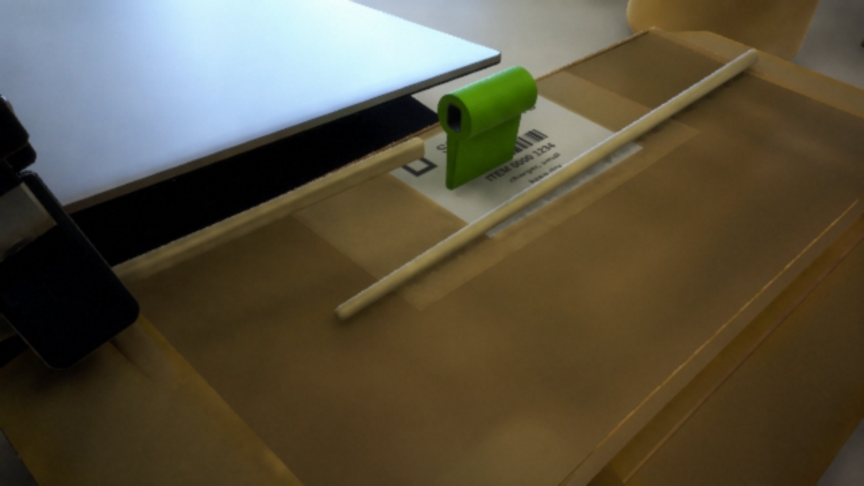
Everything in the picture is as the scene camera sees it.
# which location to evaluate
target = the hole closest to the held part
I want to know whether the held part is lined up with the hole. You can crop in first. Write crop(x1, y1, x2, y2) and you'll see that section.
crop(280, 30, 500, 250)
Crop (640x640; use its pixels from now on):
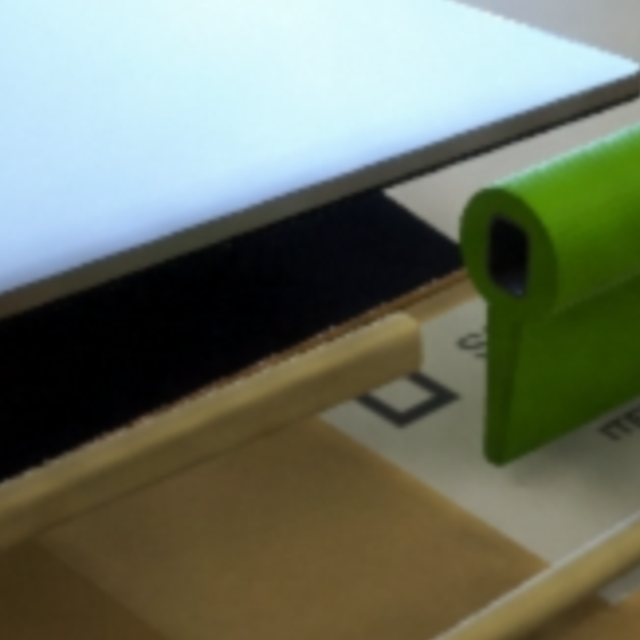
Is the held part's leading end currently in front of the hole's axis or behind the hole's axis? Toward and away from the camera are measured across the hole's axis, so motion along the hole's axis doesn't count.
in front
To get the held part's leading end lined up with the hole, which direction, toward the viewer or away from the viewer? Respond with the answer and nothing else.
away
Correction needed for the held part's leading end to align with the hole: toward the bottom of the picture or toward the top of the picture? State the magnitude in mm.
up, 3 mm
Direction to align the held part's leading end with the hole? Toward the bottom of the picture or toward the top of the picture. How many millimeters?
up, 3 mm
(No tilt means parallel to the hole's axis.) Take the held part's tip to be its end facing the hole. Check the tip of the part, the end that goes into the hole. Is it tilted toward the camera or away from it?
Toward the camera
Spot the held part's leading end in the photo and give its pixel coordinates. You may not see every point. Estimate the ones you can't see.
(412, 340)
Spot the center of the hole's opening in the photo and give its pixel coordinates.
(508, 256)
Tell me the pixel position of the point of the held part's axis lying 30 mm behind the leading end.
(124, 462)
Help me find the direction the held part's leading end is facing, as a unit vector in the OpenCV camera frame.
[0.82, -0.40, 0.41]
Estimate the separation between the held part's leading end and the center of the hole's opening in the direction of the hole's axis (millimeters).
17 mm
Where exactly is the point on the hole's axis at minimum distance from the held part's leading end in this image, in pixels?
(378, 313)
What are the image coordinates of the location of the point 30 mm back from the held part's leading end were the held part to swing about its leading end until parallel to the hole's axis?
(151, 459)
